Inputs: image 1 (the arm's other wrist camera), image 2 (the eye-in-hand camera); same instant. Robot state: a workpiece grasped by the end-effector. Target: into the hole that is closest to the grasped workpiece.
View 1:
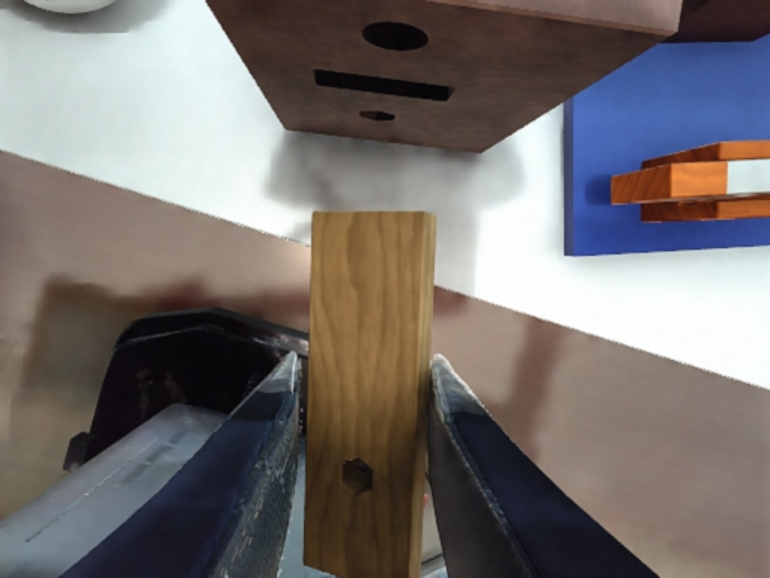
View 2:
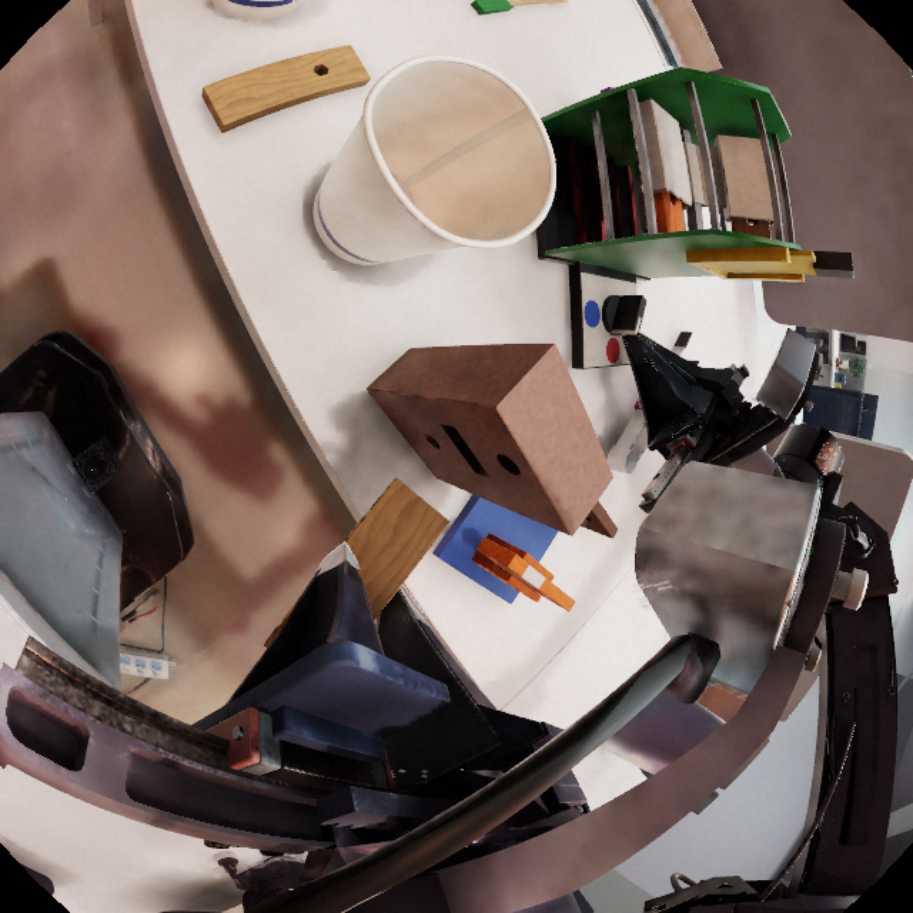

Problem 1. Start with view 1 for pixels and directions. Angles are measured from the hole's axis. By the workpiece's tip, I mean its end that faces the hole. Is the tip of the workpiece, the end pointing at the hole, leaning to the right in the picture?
No
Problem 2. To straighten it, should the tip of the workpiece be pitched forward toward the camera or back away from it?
The tip should be pitched forward toward the camera.
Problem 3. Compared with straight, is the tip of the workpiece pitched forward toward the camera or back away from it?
The tip is pitched back away from the camera.
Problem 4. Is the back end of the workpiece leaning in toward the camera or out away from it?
toward
